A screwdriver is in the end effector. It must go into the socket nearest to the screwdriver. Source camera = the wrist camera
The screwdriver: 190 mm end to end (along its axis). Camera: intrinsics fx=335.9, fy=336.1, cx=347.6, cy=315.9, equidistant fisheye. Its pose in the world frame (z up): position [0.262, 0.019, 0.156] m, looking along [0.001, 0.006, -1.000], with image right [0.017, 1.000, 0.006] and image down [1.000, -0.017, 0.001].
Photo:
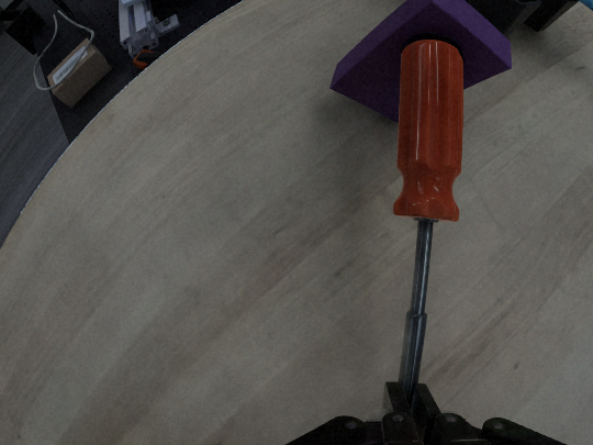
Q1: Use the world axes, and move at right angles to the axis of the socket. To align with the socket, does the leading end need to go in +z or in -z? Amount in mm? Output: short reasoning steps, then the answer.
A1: Move right ≈ 0.5 mm, along [0.21, 0.97, 0.12]
Move away from the camera ≈ 7.8 mm, along [0.03, 0.12, -0.99]
z: 0.5 × 0.12 + 7.8 × -0.99 = -7.7 mm
Answer: -z, 7.7 mm

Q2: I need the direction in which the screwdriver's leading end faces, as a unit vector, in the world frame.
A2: [-0.96, 0.08, 0.26]

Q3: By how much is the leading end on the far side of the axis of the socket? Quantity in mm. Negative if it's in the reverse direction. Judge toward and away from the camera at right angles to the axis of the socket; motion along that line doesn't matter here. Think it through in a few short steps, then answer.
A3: Leading end at [432, 50], socket at [432, 55]
Gap along the axis ≈ 4.2 mm
Pushed straight in, it lands at [432, 45]
Its miss has a component of 10.5 px towards the camera
Scale that way ≈ 1.34 px/mm
Offset = 10.5 / 1.34 = 7.8 mm
Answer: -7.8

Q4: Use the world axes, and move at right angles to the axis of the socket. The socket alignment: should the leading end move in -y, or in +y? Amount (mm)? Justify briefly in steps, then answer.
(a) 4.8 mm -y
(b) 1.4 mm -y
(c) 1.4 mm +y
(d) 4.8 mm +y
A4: Move right ≈ 0.5 mm, along [0.21, 0.97, 0.12]
Move away from the camera ≈ 7.8 mm, along [0.03, 0.12, -0.99]
y: 0.5 × 0.97 + 7.8 × 0.12 = 1.4 mm
Answer: c

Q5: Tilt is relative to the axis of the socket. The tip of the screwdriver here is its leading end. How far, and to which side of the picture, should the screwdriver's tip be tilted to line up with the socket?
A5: 6° to the right

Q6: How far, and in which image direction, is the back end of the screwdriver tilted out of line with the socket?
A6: 6° to the right

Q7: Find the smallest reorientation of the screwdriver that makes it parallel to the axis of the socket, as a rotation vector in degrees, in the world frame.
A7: [-3, -15, -8]

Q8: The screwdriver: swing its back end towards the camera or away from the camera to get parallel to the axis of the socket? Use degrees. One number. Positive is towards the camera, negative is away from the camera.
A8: 16

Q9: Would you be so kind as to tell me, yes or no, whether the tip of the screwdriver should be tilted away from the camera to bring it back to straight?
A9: Yes

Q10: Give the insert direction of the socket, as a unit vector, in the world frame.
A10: [-0.98, 0.21, 0.00]

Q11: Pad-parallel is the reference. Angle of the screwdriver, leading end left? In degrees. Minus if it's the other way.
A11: 0
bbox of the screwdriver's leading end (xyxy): [405, 37, 458, 62]
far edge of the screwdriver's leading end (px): [429, 62]
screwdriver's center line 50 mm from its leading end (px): [430, 143]
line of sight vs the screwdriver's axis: 59°
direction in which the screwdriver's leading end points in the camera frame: [0.06, -0.96, -0.26]
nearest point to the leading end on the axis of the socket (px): [431, 61]
